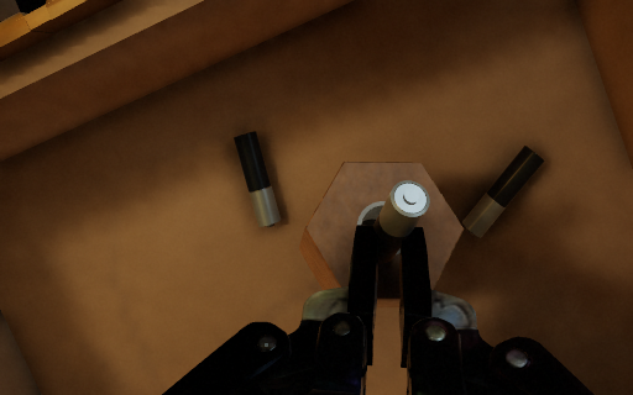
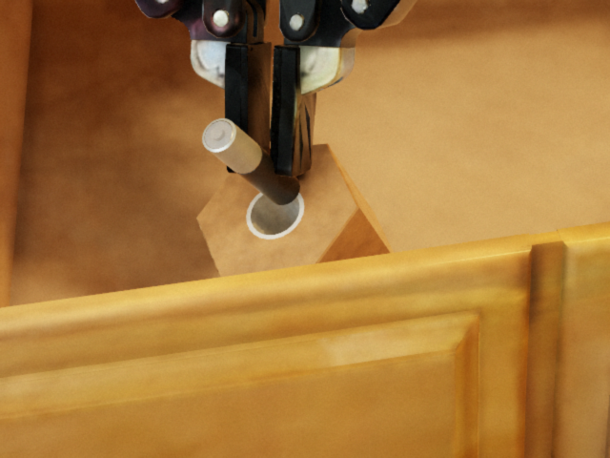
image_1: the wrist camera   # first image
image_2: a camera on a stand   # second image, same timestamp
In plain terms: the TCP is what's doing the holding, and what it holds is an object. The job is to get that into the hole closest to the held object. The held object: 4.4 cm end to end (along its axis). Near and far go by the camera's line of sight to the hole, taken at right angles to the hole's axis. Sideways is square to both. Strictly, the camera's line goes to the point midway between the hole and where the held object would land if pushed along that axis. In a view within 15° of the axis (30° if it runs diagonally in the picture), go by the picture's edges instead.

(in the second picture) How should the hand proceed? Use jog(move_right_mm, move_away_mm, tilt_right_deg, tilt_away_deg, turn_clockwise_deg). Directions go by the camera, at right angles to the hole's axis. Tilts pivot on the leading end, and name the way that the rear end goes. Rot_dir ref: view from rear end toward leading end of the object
jog(-6.3, -3.7, 7, 6, 0)
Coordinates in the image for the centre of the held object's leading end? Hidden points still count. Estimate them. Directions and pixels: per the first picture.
x=379, y=248
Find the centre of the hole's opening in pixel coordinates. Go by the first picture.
x=385, y=228
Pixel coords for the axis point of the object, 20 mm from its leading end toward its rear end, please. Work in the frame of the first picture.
x=392, y=228
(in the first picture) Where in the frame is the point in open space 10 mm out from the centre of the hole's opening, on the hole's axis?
x=391, y=222
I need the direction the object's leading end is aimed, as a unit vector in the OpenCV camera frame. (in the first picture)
[-0.10, 0.39, 0.92]
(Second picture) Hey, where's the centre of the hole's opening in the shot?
x=275, y=211
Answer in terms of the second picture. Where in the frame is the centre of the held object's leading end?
x=284, y=190
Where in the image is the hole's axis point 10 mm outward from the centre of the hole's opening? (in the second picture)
x=261, y=195
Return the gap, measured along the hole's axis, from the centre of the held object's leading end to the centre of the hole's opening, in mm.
1
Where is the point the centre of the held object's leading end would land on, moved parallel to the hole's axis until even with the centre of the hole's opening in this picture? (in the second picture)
x=285, y=191
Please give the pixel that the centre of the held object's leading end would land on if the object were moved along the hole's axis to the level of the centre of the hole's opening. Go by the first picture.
x=379, y=249
